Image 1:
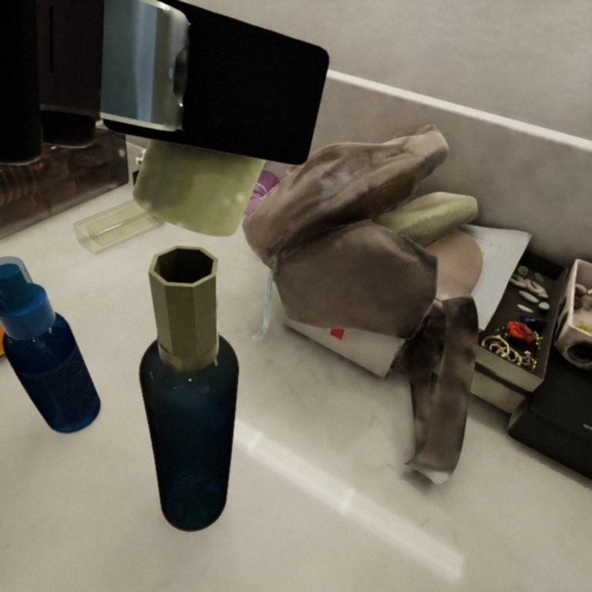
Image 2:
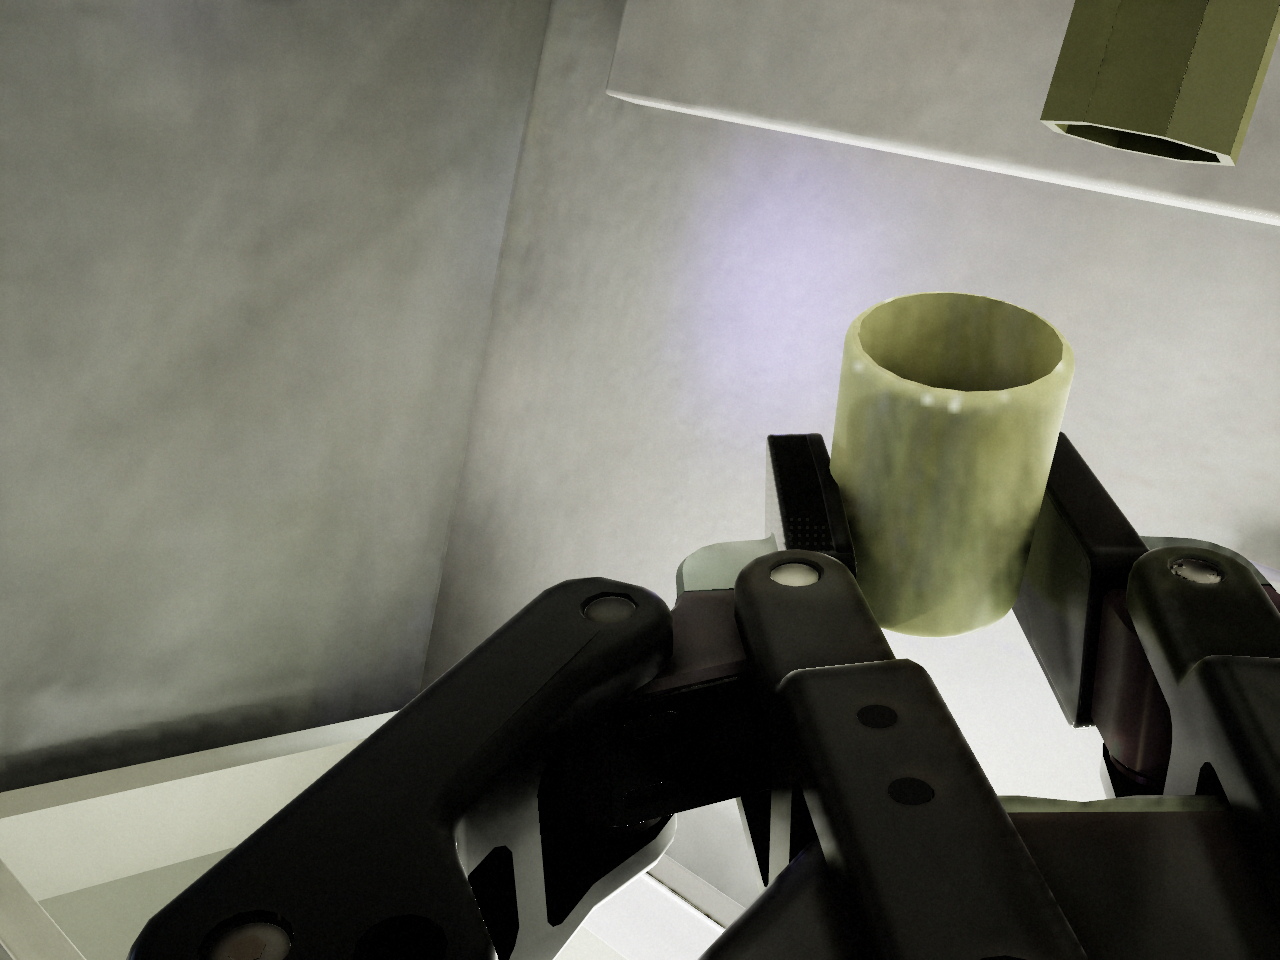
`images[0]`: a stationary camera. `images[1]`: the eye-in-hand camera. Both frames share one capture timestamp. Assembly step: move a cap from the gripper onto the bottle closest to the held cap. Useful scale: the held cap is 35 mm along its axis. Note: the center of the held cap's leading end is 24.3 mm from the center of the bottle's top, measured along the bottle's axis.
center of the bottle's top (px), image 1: [184, 265]
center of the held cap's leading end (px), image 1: [184, 216]
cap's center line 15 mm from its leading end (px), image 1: [205, 155]
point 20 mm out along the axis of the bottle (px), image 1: [179, 206]
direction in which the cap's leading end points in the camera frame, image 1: [-0.40, 0.86, 0.31]
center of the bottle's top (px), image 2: [1136, 143]
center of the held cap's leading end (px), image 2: [959, 338]
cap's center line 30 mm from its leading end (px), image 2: [928, 550]
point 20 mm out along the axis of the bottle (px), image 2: [1078, 326]
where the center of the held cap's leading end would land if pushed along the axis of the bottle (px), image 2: [1024, 115]
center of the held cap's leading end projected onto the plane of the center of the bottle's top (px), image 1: [190, 292]

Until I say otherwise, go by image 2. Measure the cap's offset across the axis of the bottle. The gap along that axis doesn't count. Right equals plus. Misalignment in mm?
-12 mm

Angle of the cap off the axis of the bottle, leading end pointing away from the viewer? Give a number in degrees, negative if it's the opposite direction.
-26.1

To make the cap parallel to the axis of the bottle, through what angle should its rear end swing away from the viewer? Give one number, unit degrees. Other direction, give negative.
-26.1

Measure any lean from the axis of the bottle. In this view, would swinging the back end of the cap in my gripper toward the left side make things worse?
No

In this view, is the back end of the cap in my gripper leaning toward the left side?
No
